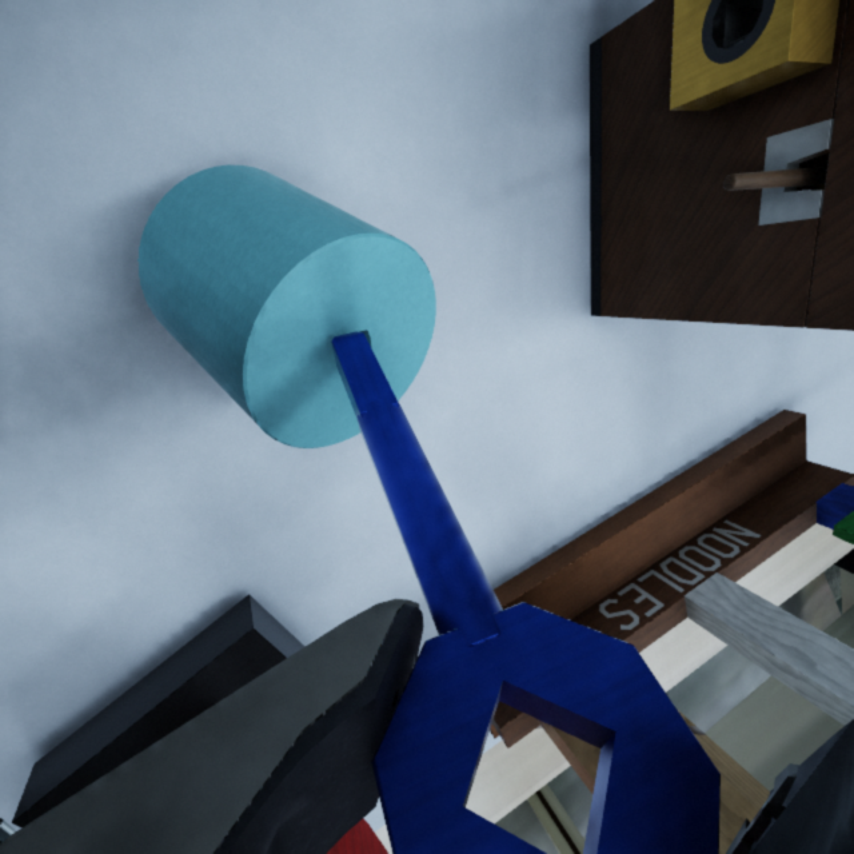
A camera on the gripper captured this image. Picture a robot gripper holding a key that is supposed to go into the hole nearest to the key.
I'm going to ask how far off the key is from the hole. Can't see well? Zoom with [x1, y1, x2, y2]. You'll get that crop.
[270, 240, 500, 470]
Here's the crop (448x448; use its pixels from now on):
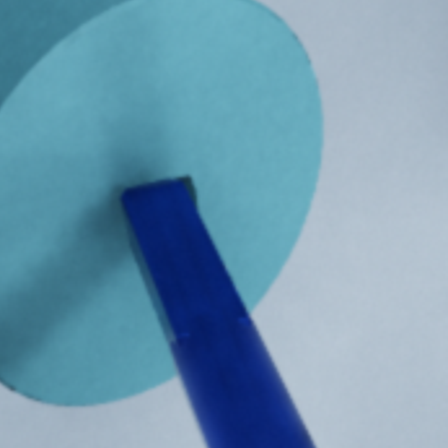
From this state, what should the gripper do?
Swing the key's rear end 17 degrees toward the top of the picture and 17 degrees further from the camera, pivoting on its leading end. Move the key 0.8 mm toward the bottom of the picture and 6.6 mm further from the camera. Then guide it straight in.
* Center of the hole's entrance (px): (164, 220)
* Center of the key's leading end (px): (151, 203)
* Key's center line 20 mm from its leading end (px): (192, 298)
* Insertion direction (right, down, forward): [-0.69, -0.53, 0.50]
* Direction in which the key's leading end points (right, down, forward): [-0.35, -0.64, 0.68]
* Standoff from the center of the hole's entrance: 2.4 mm
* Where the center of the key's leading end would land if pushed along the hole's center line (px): (139, 194)
